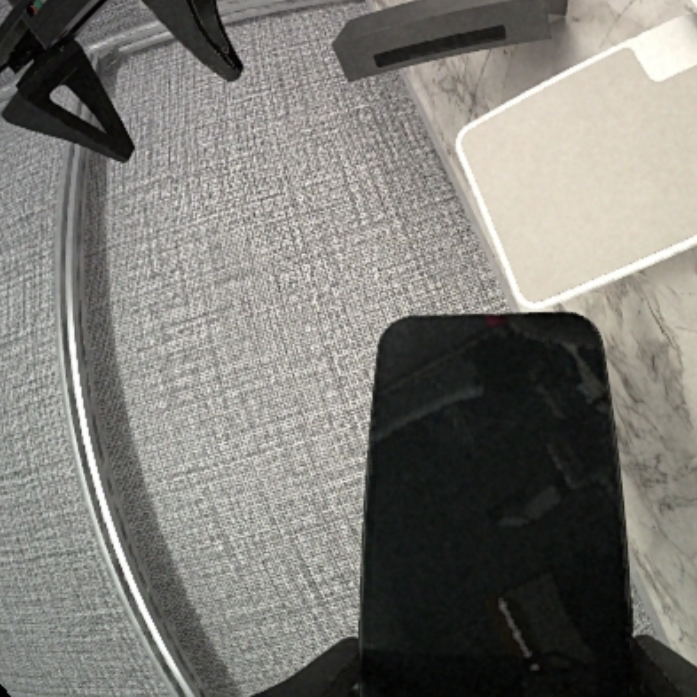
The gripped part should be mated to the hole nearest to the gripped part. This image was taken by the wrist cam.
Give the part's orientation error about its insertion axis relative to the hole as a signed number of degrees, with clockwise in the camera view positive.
11.0°
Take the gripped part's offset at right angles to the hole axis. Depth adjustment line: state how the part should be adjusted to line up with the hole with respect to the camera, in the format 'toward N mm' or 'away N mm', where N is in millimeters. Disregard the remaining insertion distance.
toward 25 mm
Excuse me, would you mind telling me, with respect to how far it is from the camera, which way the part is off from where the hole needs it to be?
Too far from the camera
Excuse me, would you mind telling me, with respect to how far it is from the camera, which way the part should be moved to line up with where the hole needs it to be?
Nearer the camera
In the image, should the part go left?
Yes
